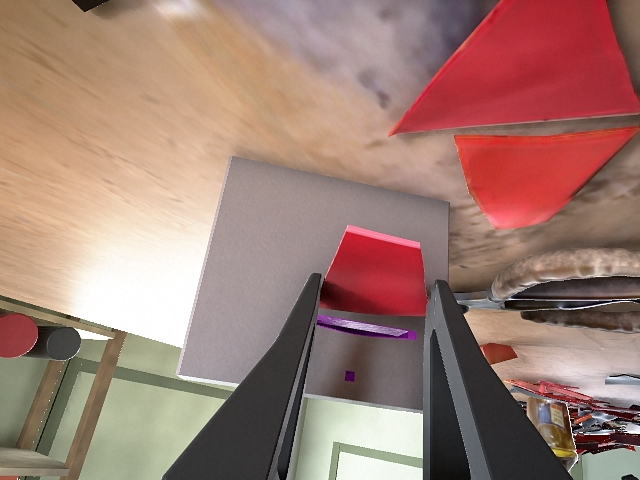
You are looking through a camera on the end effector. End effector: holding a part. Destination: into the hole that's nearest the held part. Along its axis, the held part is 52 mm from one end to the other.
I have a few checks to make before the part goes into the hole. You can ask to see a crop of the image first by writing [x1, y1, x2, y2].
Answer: [260, 140, 520, 400]
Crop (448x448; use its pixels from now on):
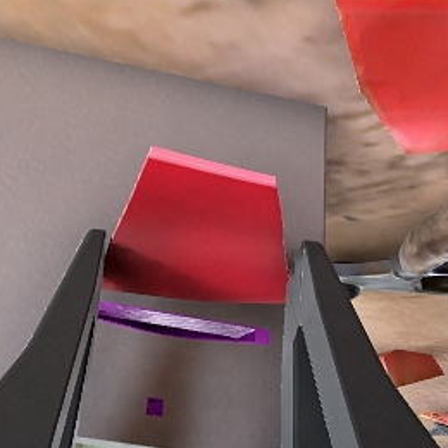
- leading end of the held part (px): [190, 296]
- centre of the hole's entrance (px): [163, 323]
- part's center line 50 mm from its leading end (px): [205, 163]
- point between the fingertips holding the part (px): [199, 251]
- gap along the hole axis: 12.4 mm
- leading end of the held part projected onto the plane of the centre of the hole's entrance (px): [174, 307]
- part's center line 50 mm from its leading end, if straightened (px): [288, 226]

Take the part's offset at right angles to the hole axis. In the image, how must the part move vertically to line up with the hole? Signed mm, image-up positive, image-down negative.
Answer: -3.6 mm

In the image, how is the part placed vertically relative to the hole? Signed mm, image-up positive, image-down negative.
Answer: +3.6 mm

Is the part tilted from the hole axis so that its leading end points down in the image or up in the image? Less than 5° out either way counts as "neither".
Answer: down

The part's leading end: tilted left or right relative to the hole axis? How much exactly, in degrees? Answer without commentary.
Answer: right, 13.3°

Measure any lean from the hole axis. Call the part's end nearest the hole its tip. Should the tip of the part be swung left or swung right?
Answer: It should be swung left.
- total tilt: 17.8°
